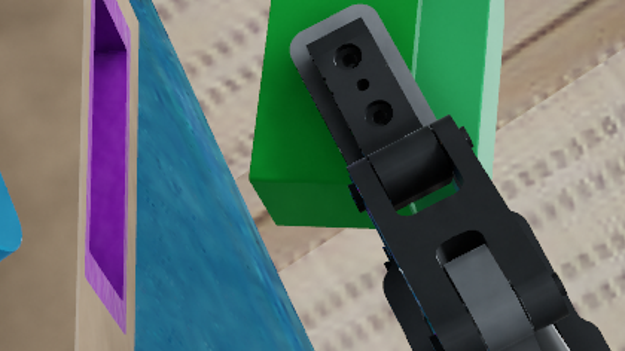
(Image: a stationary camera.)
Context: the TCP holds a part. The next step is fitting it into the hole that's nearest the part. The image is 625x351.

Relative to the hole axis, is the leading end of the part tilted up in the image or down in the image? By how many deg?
5° up
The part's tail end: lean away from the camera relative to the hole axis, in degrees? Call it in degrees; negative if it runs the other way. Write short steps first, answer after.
If it were straight, the part would be seen about 84° from end-on
It's seen about 76° from end-on
Its tail end leans 84 - 76 = 8° towards the camera, so its leading end points away from the camera
So: -8
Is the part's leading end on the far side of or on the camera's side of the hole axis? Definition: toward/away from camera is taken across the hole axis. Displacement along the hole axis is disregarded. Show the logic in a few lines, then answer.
Leading end at [277, 84], hole at [109, 144]
Gap along the axis ≈ 39.1 mm
Pushed straight in, it lands at [117, 95]
Its miss has a component of 11.5 px away from the camera
Scale that way ≈ 0.84 px/mm
Offset = 11.5 / 0.84 = 13.7 mm
So: Far side
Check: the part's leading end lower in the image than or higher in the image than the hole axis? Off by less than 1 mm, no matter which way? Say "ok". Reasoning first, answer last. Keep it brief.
Leading end at [277, 84], hole at [109, 144]
Gap along the axis ≈ 39.1 mm
Pushed straight in, it lands at [117, 95]
Its miss has a component of 48.3 px up in the image
Scale that way ≈ 4.18 px/mm
Offset = 48.3 / 4.18 = 11.6 mm
So: Higher
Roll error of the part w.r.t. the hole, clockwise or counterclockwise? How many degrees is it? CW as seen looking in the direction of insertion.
1° counterclockwise
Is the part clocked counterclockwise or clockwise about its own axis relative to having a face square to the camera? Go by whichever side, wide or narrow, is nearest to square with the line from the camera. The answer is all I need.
Clockwise
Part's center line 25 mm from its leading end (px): [379, 85]
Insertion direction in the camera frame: [-0.99, 0.06, 0.12]
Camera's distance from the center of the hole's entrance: 44.3 cm
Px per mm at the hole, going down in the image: 4.2
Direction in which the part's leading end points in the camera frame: [-0.97, -0.03, 0.24]
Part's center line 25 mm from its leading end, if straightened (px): [381, 76]
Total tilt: 9°
